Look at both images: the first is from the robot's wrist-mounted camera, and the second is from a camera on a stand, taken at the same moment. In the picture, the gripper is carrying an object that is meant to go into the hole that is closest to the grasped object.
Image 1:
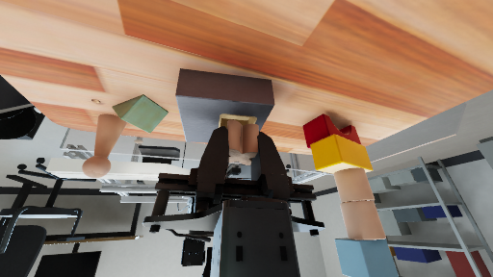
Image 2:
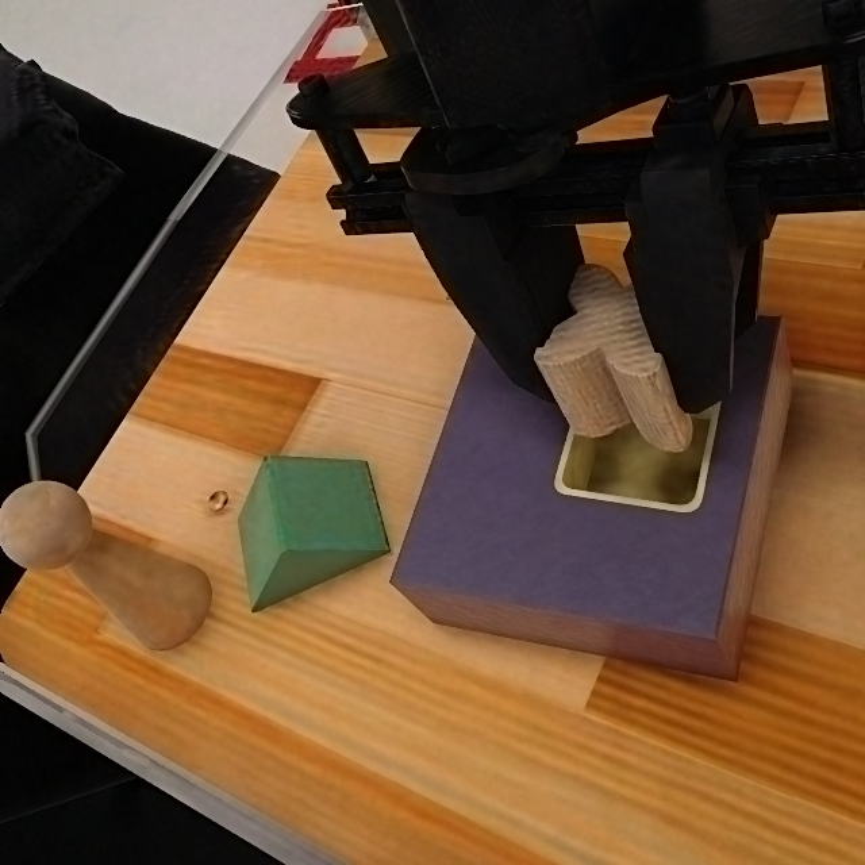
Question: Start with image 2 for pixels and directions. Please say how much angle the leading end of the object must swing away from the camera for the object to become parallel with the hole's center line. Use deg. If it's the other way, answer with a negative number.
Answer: 5

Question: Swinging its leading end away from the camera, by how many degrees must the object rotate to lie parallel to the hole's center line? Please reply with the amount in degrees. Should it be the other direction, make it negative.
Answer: 5

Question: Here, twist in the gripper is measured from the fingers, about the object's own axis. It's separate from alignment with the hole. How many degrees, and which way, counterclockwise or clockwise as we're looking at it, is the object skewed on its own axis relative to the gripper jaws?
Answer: 3 degrees clockwise

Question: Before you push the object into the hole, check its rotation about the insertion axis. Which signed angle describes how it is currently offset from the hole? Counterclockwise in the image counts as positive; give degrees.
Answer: -5°

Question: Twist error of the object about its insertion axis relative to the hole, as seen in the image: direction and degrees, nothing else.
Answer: clockwise 5°

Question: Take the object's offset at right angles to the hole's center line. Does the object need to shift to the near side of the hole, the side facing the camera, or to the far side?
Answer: near

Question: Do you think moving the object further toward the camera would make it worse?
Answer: No
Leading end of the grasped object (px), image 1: [240, 130]
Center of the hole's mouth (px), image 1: [236, 125]
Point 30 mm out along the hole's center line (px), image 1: [237, 157]
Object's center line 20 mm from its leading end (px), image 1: [240, 152]
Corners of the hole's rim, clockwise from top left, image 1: [221, 114], [256, 117], [249, 133], [219, 132]
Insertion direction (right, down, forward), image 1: [-0.04, -0.90, 0.44]
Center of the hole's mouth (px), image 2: [639, 436]
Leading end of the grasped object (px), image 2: [645, 393]
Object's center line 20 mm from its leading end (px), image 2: [618, 331]
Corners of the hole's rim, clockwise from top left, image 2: [591, 375], [720, 382], [693, 506], [557, 490]
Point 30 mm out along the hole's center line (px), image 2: [602, 356]
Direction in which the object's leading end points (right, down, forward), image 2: [0.41, 0.56, 0.72]
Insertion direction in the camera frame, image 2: [0.38, 0.50, 0.78]
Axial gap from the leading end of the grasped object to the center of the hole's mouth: 8.2 mm
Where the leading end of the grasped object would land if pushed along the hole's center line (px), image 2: [654, 414]
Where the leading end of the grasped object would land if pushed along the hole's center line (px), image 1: [240, 122]

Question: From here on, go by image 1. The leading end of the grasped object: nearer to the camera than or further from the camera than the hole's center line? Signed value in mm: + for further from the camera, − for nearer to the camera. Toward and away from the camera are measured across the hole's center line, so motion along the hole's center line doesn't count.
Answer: -5.2

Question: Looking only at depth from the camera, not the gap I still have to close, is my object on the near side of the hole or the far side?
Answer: It's on the near side.
